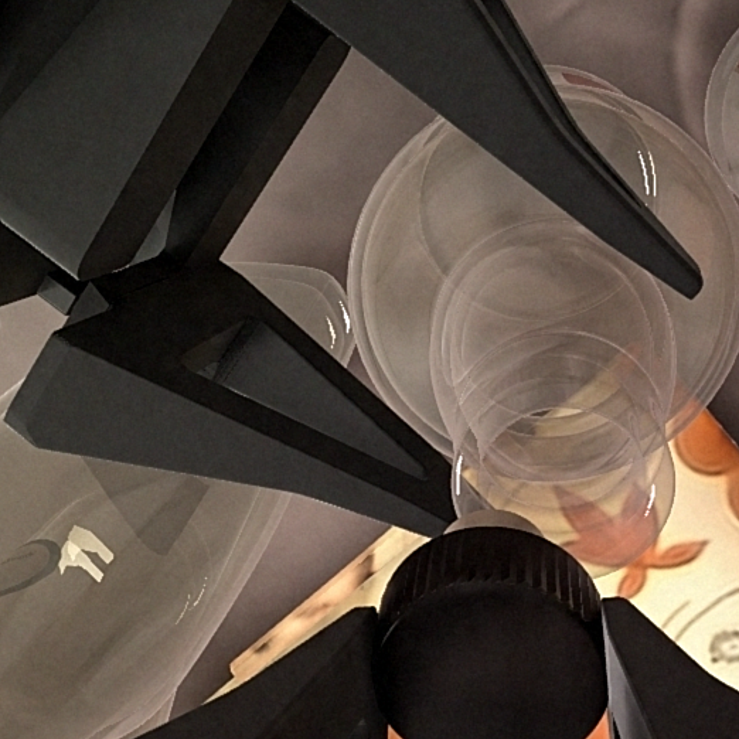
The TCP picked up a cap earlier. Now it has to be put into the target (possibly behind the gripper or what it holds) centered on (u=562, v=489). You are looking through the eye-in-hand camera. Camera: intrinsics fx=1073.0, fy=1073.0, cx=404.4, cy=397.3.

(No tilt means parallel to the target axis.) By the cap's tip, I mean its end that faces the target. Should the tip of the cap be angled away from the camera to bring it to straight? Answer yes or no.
yes
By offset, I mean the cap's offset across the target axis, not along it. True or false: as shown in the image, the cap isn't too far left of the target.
False
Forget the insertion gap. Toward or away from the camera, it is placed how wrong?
Too far away from the camera
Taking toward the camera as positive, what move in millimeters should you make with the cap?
9.2 mm
